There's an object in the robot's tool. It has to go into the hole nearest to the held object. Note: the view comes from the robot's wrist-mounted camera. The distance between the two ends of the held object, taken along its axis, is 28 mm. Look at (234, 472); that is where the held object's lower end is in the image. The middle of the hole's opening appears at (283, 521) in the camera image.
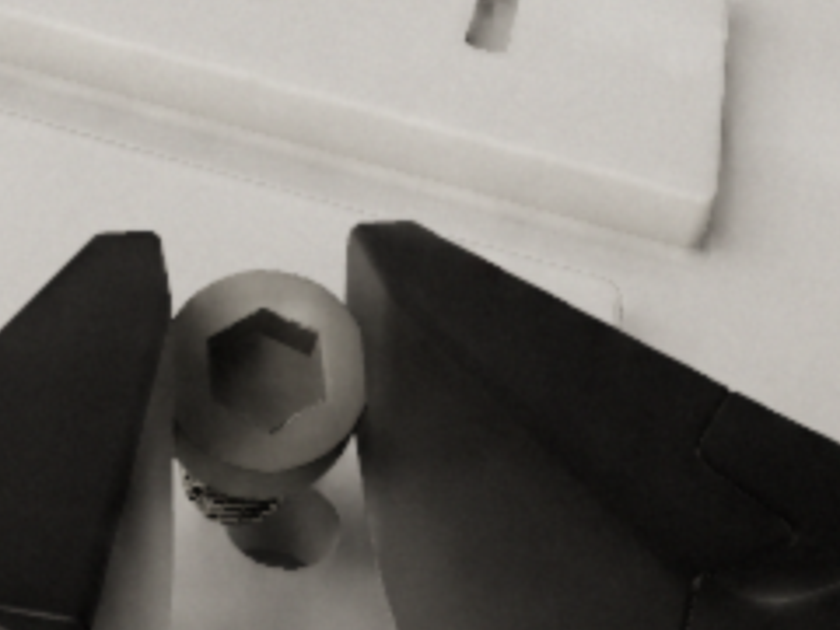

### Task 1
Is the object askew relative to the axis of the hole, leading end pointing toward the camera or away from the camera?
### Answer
Away
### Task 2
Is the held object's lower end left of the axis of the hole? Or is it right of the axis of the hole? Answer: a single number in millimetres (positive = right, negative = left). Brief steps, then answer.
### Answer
Leading end at (234, 472), hole at (283, 521)
Gap along the axis ≈ 4.9 mm
Pushed straight in, it lands at (225, 513)
Its miss has a component of 57.9 px left
Scale that way ≈ 13.0 px/mm
Offset = 57.9 / 13.0 = 4.5 mm
So: -4.5
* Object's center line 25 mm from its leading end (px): (262, 382)
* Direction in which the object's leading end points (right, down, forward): [-0.01, 0.45, 0.89]
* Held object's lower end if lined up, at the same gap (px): (293, 480)
